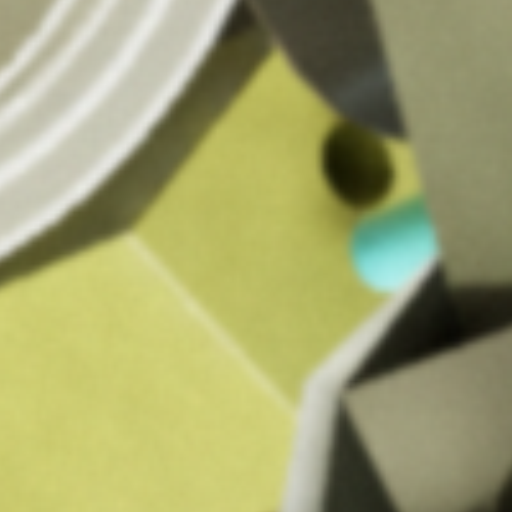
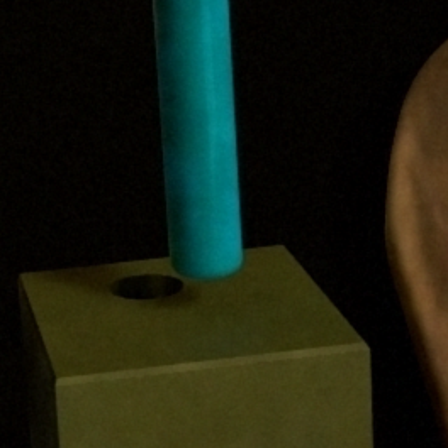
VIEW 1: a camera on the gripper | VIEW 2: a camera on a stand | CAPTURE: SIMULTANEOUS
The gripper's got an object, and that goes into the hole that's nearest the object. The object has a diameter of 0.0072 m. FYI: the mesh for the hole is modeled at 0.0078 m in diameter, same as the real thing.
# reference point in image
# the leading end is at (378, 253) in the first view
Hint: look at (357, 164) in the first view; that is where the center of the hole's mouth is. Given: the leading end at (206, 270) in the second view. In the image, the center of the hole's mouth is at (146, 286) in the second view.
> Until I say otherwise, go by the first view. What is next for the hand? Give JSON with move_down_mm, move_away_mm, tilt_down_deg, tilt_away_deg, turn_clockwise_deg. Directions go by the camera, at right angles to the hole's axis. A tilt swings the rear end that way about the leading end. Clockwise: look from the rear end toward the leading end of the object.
{"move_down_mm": -7.7, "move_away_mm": 4.6, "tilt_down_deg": 0, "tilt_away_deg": 1, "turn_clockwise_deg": 0}
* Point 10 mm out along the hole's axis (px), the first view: (428, 134)
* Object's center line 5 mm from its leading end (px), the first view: (413, 239)
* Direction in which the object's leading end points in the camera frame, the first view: [-0.61, 0.30, 0.73]
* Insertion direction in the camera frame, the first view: [-0.63, 0.31, 0.72]
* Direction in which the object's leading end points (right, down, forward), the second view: [0.07, 0.96, 0.26]
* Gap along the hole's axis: 3.6 mm
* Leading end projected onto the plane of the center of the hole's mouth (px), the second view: (208, 305)
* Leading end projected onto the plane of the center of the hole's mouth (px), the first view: (353, 263)

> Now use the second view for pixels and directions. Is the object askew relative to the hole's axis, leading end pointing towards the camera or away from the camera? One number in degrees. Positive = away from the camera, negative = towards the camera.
+1

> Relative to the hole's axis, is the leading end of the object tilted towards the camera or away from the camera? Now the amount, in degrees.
Away, 1°
